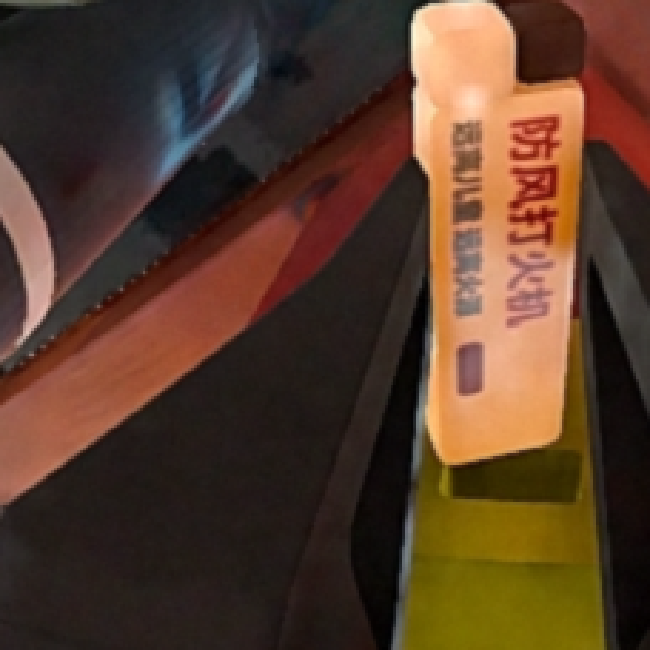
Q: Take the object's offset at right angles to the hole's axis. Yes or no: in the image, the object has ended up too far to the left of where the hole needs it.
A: Yes

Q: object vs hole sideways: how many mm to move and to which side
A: 3.0 mm, right

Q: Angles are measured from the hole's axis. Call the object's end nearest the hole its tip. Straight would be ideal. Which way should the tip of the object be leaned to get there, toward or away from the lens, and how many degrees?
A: Toward the lens, 5.0°

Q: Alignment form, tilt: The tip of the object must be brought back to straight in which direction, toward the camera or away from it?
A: The tip must be brought back 5.0° toward the camera.

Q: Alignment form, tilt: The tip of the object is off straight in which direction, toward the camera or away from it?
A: The tip is off straight by 5.0° away from the camera.

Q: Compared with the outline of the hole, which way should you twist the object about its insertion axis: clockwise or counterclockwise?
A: Twist it clockwise.

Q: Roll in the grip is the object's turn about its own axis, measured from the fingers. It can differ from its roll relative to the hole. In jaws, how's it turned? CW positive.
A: -17.1°
